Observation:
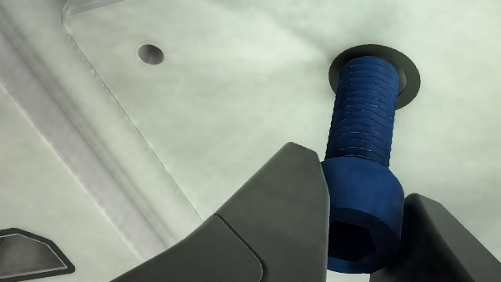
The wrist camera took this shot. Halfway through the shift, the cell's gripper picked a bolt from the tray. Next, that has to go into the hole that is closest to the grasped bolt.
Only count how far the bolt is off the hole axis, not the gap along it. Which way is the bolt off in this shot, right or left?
It's off to the left.
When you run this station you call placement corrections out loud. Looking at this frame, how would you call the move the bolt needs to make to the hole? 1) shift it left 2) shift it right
2
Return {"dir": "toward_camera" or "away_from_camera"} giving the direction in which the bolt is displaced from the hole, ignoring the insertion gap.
{"dir": "toward_camera"}
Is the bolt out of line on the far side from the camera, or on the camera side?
On the camera side, 2 mm.
